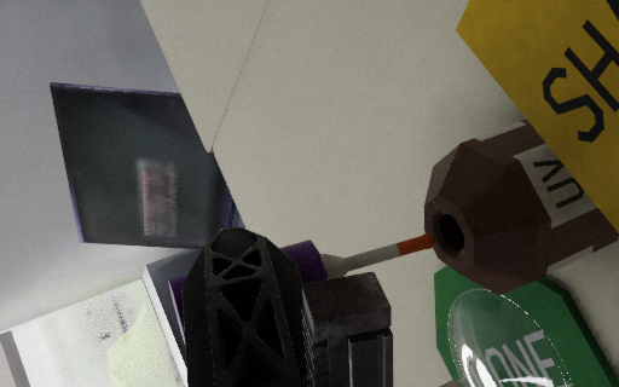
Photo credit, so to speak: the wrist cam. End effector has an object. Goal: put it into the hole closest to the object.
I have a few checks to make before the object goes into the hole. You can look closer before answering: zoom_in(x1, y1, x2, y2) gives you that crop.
zoom_in(360, 160, 500, 300)
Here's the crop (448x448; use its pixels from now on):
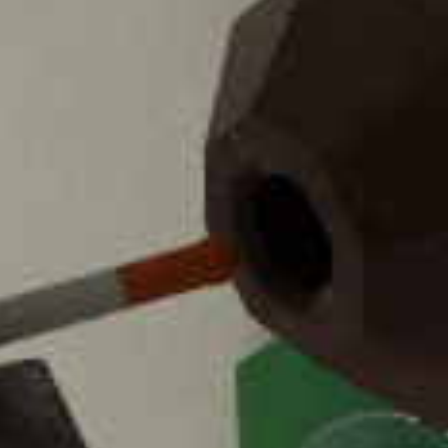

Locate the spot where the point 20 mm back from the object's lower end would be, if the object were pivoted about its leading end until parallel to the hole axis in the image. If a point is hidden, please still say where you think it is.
(53, 332)

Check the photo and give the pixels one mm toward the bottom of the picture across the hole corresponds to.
11.2

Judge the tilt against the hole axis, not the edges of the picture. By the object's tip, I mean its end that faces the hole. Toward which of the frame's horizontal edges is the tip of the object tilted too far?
Toward the bottom edge

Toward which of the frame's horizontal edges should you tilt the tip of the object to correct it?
Toward the top edge

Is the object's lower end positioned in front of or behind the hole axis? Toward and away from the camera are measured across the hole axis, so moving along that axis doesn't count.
Behind

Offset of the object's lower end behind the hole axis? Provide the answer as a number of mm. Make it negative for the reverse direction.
+4

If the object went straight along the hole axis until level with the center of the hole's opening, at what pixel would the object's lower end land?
(259, 244)

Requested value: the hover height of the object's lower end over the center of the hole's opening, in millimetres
3 mm

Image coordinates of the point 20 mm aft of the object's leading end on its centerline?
(34, 313)

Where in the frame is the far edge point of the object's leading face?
(226, 259)

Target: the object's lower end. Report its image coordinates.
(235, 255)

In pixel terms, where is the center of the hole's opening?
(280, 238)

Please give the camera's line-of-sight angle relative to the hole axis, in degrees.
58°

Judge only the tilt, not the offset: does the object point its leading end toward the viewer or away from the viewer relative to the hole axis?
Toward

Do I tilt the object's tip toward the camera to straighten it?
No.

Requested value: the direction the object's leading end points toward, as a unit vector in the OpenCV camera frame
[0.94, -0.24, 0.25]

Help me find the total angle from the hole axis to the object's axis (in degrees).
10°
